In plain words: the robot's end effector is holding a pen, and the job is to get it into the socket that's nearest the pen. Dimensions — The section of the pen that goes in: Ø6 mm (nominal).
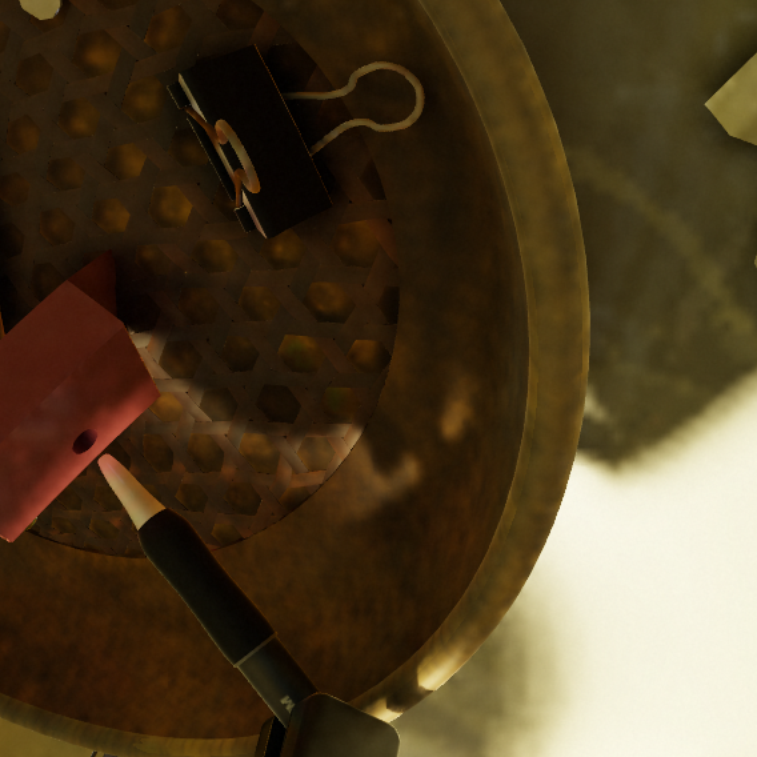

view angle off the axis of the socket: 57°
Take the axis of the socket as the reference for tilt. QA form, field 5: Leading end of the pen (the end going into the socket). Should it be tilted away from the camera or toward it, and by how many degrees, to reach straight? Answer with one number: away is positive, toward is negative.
10°
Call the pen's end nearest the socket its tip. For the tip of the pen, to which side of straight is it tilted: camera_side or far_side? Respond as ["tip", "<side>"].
["tip", "camera_side"]
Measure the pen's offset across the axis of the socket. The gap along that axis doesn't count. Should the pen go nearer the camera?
No
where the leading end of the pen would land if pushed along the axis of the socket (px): [81, 437]
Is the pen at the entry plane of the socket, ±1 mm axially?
no
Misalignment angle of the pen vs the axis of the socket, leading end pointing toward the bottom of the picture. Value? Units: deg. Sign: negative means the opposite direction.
-7
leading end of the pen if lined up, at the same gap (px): [106, 461]
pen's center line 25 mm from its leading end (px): [177, 550]
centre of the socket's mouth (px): [85, 441]
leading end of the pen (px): [102, 457]
